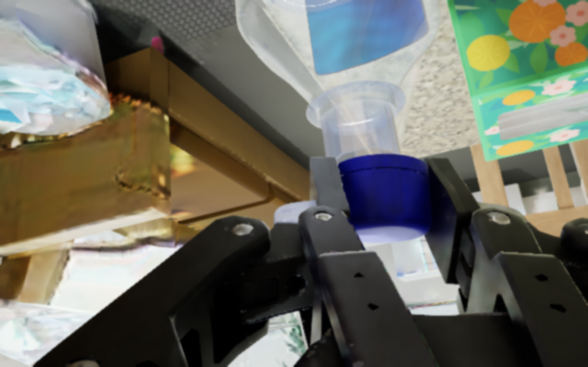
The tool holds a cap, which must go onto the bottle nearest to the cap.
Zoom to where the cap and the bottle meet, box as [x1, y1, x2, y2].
[300, 90, 470, 260]
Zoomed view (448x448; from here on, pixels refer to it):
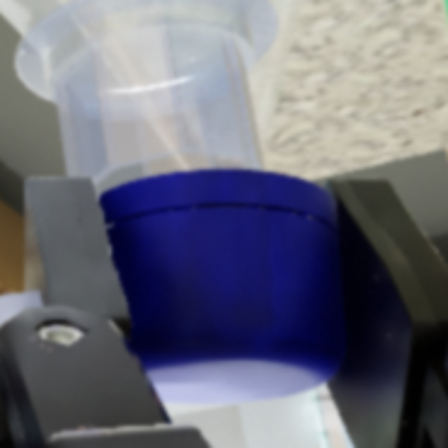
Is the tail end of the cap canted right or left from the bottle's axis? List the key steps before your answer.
Leading end at (207, 211)
20 mm back along its center line: (215, 379)
If it were straight, that would be at (236, 376)
The difference has a component of 21.8 px left
At about 9.0 px/mm, that's 21.8 / 9.0 = 2.4 mm
Its tail end leans asin(2.4 / 20) = 7° that way, so its leading end points right
Final answer: left
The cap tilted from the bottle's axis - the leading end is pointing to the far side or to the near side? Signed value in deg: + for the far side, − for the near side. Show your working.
Leading end at (207, 211)
20 mm back along its center line: (215, 379)
If it were straight, that would be at (236, 376)
The difference has a component of 1.0 px to the far side
At about 2.09 px/mm, that's 1.0 / 2.09 = 0.5 mm
Its tail end leans asin(0.5 / 20) = 1° that way, so its leading end points to the near side
Final answer: -1
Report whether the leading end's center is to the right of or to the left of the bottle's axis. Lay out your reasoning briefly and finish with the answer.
Leading end at (207, 211), bottle at (169, 188)
Gap along the axis ≈ 4.6 mm
Pushed straight on, it lands at (201, 175)
Its miss has a component of 34.1 px right
Scale that way ≈ 8.5 px/mm
Offset = 34.1 / 8.5 = 4.0 mm
Final answer: right
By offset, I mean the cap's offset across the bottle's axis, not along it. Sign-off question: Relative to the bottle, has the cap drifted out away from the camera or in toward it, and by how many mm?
In toward the camera, 2.2 mm
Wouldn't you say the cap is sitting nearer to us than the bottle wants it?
Yes
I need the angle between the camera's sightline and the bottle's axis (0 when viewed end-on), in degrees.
69
